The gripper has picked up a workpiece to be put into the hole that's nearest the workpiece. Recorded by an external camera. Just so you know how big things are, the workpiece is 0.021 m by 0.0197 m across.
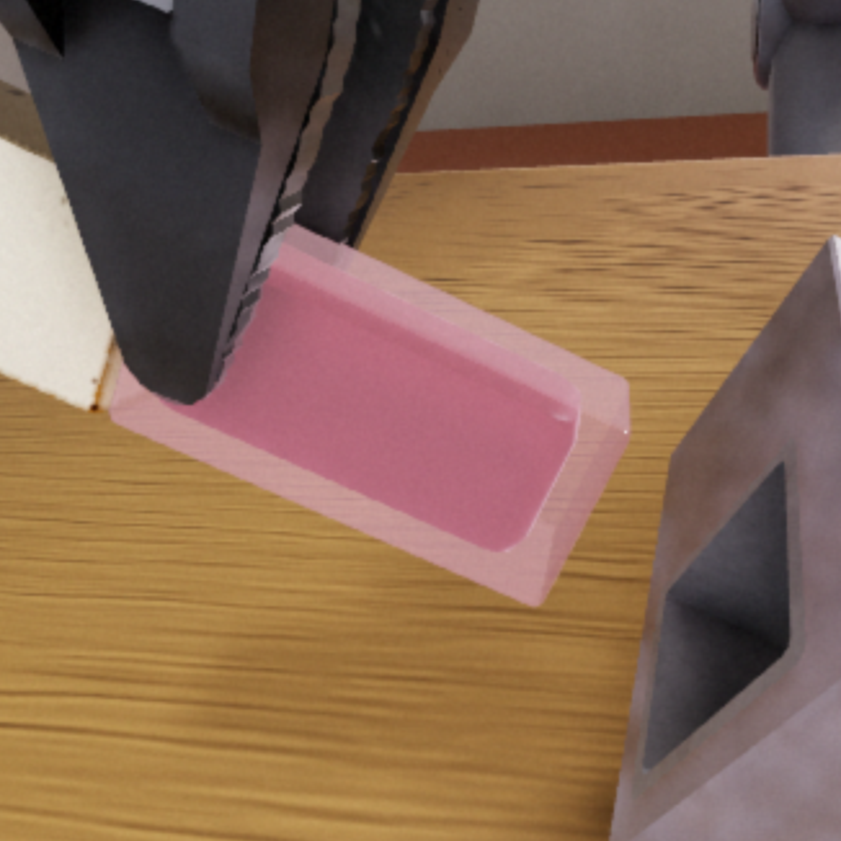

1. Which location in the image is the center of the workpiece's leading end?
(589, 488)

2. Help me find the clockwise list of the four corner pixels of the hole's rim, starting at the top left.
(784, 456), (791, 648), (640, 778), (665, 592)

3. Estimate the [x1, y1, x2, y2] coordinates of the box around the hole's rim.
[640, 456, 791, 778]

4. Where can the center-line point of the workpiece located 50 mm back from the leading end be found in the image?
(142, 282)

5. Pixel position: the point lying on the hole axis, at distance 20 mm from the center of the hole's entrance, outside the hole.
(533, 529)

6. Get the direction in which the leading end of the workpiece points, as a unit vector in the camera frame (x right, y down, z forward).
[0.90, 0.42, 0.10]

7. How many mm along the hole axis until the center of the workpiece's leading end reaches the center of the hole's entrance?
16 mm

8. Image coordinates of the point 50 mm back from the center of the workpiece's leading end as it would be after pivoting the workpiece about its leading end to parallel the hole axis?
(140, 274)

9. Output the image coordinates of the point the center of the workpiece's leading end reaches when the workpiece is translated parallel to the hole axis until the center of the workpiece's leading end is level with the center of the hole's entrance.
(717, 549)

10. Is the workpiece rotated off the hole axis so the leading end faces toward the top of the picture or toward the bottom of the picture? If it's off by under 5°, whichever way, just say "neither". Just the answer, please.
neither

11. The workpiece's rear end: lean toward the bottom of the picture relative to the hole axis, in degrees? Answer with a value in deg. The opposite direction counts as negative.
1

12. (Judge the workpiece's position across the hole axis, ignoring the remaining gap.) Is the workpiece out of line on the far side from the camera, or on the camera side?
On the far side from the camera, 7 mm.

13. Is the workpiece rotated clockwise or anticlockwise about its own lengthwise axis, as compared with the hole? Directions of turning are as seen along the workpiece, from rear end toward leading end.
Anticlockwise

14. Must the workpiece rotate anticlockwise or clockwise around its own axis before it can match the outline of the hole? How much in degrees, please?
Clockwise, 20°

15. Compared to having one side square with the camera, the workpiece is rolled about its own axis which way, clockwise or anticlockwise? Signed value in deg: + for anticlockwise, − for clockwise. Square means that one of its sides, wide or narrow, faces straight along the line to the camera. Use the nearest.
-22

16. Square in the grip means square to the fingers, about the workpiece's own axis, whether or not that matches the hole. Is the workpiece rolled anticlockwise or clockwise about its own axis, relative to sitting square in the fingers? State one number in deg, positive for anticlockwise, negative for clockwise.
13
